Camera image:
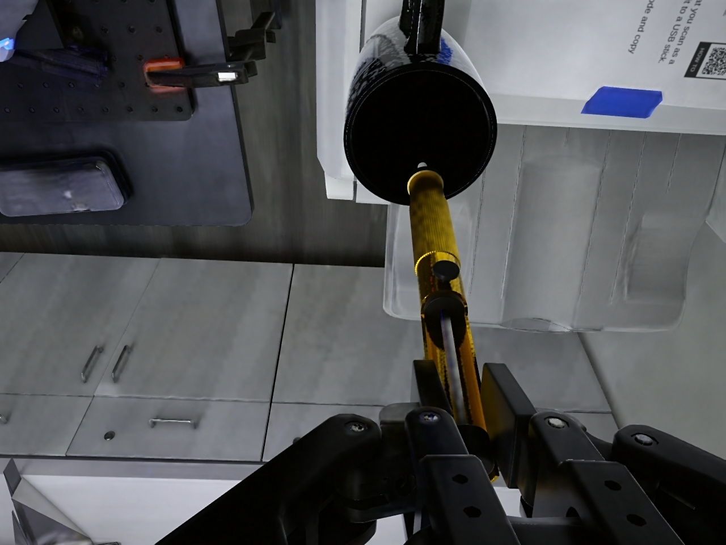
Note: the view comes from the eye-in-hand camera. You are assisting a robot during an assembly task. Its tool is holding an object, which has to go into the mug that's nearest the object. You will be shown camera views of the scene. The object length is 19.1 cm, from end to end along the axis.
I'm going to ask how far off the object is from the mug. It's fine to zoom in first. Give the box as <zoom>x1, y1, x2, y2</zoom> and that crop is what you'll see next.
<zoom>240, 0, 570, 330</zoom>
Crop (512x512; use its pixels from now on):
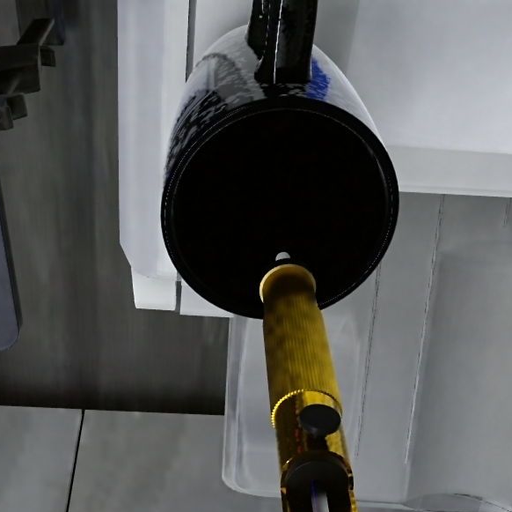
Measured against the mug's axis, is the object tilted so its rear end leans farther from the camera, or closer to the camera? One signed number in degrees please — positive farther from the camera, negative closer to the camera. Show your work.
If it were straight, the object would be seen about 29° from end-on
It's seen about 28° from end-on
Its rear end leans 29 - 28 = 1° closer to the camera, so its leading end points farther from the camera
=> -1
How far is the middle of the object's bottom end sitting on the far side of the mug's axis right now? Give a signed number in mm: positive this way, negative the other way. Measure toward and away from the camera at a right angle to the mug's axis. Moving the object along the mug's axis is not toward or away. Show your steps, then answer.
Leading end at [282, 258], mug at [278, 220]
Gap along the axis ≈ 2.0 mm
Pushed straight in, it lands at [282, 255]
Its miss has a component of 34.7 px farther from the camera
Scale that way ≈ 2.44 px/mm
Offset = 34.7 / 2.44 = 14.2 mm
=> 14.2
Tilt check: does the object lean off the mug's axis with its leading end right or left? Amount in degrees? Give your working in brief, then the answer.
Leading end at [282, 258]
50 mm back along its center line: [293, 329]
If it were straight, that would be at [294, 332]
The difference has a component of 0.7 px left
At about 3.09 px/mm, that's 0.7 / 3.09 = 0.2 mm
Its rear end leans asin(0.2 / 50) = 0° that way
=> 0°
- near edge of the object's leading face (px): [281, 251]
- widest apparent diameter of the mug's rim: 223 px
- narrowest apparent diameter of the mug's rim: 201 px
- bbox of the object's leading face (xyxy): [275, 251, 290, 264]
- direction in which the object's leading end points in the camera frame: [0.02, -0.63, 0.78]
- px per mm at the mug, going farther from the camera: 2.5
